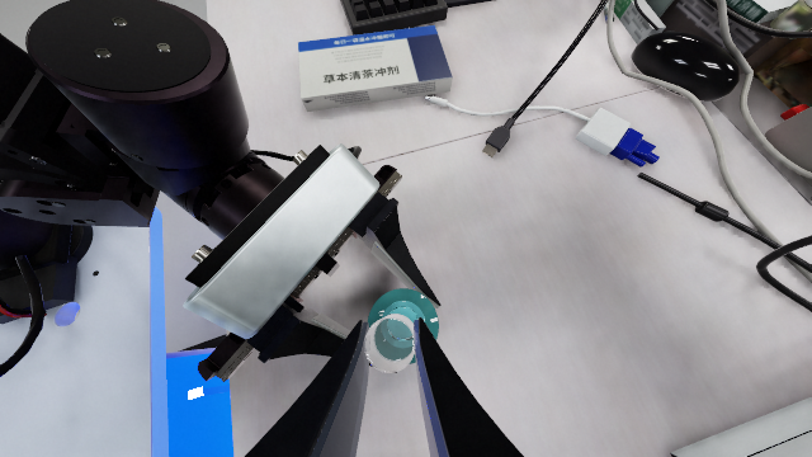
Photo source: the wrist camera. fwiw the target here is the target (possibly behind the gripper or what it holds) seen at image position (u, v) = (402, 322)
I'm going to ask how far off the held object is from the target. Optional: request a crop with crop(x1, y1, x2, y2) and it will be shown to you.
crop(350, 270, 480, 400)
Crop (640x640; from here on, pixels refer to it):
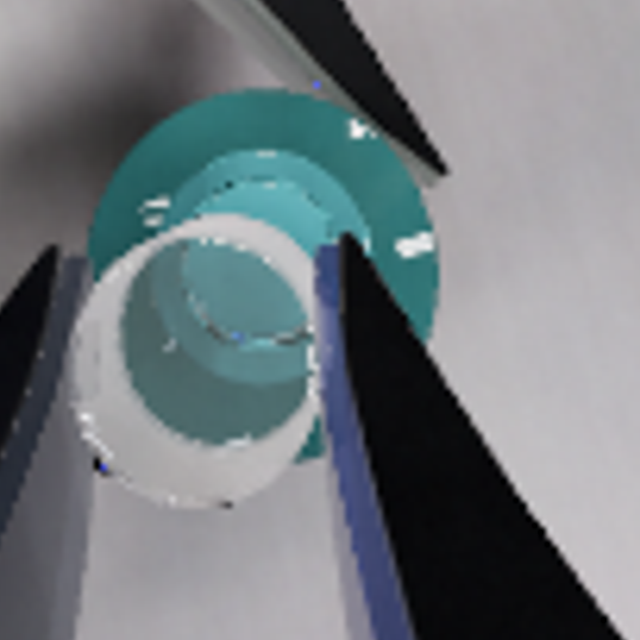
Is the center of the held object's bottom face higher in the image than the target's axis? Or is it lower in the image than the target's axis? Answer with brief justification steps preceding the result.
Leading end at [223, 330], target at [259, 258]
Gap along the axis ≈ 1.8 mm
Pushed straight on, it lands at [224, 330]
Its miss has a component of 72.1 px toward the bottom of the picture
Scale that way ≈ 11.25 px/mm
Offset = 72.1 / 11.25 = 6.4 mm
So: lower
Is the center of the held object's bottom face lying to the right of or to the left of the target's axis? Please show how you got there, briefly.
Leading end at [223, 330], target at [259, 258]
Gap along the axis ≈ 1.8 mm
Pushed straight on, it lands at [224, 330]
Its miss has a component of 34.4 px left
Scale that way ≈ 10.49 px/mm
Offset = 34.4 / 10.49 = 3.3 mm
So: left
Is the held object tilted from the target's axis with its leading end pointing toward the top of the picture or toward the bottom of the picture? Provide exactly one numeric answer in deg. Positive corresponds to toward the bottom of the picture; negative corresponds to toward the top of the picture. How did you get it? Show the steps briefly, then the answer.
Leading end at [223, 330]
20 mm back along its center line: [201, 358]
If it were straight, that would be at [213, 339]
The difference has a component of 18.6 px toward the bottom of the picture
At about 13.86 px/mm, that's 18.6 / 13.86 = 1.3 mm
Its back end leans asin(1.3 / 20) = 4° that way, so its leading end points toward the top of the picture
So: -4
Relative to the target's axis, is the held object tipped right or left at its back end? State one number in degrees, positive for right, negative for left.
-3
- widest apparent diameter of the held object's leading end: 238 px
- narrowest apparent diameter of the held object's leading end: 219 px
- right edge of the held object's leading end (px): [334, 331]
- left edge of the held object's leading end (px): [114, 330]
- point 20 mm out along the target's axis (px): [255, 253]
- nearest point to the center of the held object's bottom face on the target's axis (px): [259, 257]
